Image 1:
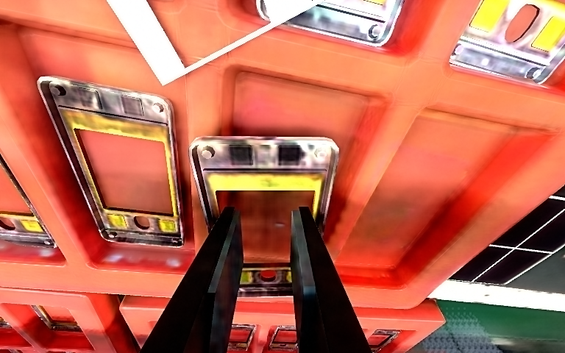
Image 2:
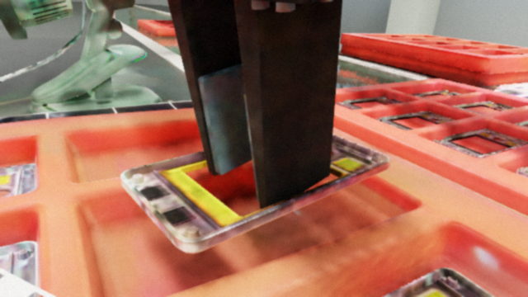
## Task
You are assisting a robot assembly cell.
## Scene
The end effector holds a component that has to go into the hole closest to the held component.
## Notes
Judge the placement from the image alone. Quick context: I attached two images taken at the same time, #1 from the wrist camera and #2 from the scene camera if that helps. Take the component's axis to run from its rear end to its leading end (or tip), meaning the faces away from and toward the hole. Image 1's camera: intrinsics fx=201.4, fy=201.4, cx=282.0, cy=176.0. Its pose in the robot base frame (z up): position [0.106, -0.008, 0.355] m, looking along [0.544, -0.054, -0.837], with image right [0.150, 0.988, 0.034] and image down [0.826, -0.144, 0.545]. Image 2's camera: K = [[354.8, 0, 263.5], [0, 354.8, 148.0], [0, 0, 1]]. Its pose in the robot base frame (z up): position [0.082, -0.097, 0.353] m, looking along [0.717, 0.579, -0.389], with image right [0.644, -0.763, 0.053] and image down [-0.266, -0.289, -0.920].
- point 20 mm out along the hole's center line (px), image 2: (258, 157)
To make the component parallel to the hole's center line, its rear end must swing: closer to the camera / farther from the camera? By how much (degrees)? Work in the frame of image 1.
0°
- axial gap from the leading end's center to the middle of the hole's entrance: 14.7 mm
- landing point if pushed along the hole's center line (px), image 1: (268, 211)
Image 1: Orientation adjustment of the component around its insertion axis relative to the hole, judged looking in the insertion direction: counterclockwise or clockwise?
clockwise
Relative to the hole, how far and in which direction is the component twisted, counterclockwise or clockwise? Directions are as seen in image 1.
It's twisted 9° counterclockwise.
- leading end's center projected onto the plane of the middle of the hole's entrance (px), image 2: (265, 208)
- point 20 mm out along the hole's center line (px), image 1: (281, 243)
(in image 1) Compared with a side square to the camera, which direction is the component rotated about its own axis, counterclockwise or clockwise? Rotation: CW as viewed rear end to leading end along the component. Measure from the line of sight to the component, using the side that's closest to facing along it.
counterclockwise
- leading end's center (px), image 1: (267, 233)
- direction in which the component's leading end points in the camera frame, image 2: [-0.06, 0.92, 0.39]
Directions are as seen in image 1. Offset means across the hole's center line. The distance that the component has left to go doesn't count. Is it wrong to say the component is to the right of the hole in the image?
Yes
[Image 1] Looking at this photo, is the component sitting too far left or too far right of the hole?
It's sitting too far left.
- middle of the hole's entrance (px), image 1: (280, 211)
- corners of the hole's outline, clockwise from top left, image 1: (218, 60), (394, 96), (308, 282), (216, 275)
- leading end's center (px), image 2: (267, 175)
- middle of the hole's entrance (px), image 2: (255, 202)
